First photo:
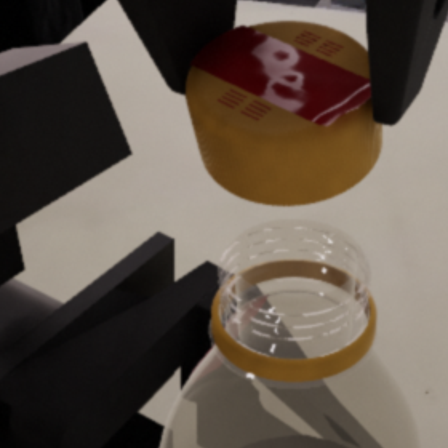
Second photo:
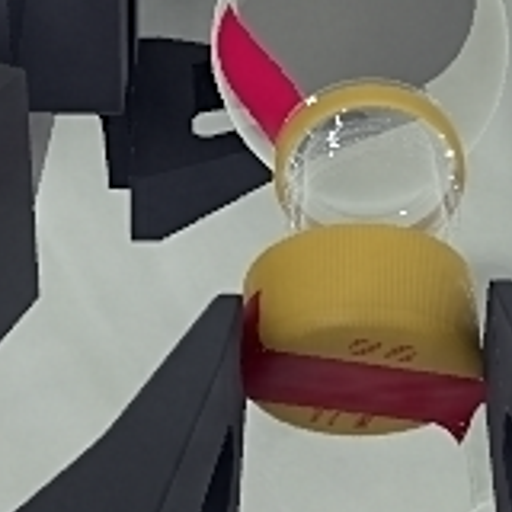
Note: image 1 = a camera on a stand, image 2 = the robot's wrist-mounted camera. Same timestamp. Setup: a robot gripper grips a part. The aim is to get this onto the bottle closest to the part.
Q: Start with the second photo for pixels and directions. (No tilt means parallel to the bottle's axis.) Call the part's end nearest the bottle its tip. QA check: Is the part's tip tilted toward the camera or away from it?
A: The tip is tilted 16° toward the camera.
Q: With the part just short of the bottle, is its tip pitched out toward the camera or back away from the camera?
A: Out toward the camera
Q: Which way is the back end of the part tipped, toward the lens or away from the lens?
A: Away from the lens
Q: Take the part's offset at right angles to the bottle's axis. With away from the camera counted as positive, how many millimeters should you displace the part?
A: 5 mm
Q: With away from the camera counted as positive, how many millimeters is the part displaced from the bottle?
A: -5 mm
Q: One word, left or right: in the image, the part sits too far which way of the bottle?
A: left
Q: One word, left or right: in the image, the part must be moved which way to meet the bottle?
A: right
